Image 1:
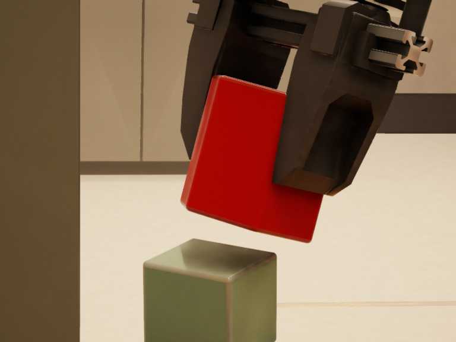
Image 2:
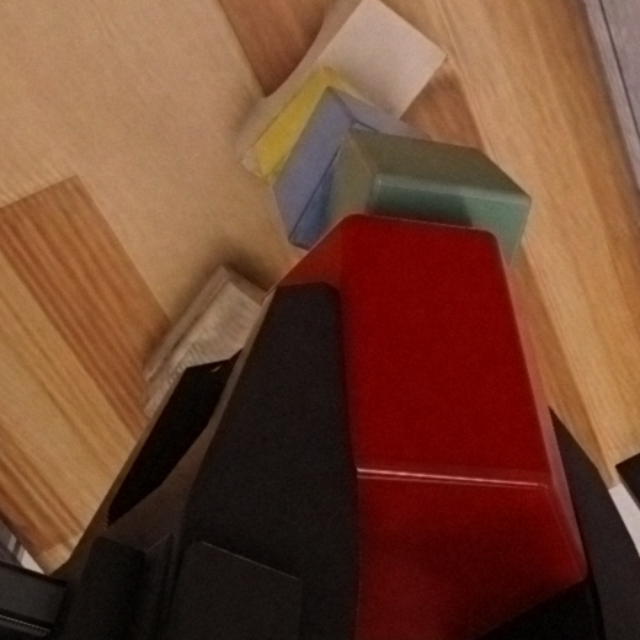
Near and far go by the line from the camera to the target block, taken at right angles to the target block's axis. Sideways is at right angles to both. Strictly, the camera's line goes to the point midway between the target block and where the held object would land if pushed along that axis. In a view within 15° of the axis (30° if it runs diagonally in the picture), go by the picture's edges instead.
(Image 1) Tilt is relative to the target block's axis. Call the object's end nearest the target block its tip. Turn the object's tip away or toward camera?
away

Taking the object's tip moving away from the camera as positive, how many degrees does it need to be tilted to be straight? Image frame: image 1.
12°

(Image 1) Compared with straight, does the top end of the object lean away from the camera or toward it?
away

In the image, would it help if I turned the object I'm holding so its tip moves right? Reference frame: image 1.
Yes

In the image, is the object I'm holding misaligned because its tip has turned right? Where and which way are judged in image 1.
No

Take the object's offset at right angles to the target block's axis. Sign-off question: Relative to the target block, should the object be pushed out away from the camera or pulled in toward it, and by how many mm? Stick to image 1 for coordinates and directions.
Out away from the camera, 1 mm

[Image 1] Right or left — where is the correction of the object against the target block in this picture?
Left

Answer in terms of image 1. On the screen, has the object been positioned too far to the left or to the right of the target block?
It has been positioned too far to the right.

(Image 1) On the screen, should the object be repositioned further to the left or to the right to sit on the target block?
It should be repositioned further to the left.
